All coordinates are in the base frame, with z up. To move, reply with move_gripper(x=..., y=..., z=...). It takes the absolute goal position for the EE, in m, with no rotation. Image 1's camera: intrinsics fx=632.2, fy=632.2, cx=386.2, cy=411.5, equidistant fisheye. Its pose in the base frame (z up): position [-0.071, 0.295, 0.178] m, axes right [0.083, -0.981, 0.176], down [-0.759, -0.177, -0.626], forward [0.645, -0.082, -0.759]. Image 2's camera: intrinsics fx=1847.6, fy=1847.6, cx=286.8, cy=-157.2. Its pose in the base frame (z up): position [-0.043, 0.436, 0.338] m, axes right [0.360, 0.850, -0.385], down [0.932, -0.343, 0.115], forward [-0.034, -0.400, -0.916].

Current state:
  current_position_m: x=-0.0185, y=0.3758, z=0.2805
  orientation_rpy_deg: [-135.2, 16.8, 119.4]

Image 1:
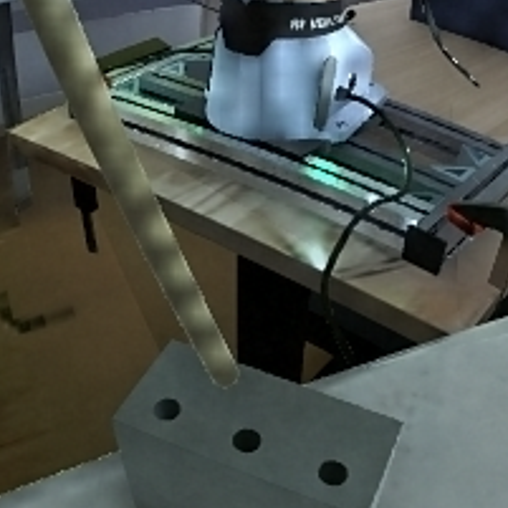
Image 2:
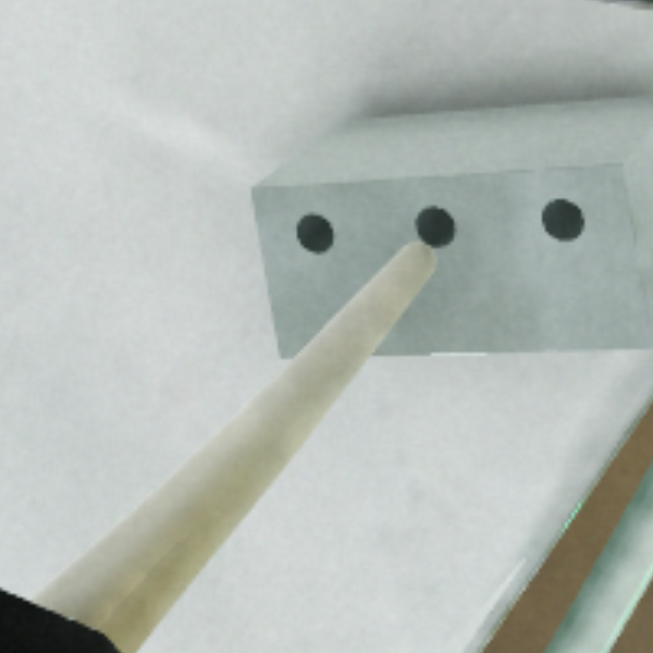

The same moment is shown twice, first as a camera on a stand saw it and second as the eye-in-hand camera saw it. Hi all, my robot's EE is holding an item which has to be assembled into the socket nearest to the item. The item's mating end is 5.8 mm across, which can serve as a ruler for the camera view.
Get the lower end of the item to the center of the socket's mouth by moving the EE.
move_gripper(x=-0.0185, y=0.3716, z=0.2602)

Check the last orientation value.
[-135.2, 16.8, 119.4]
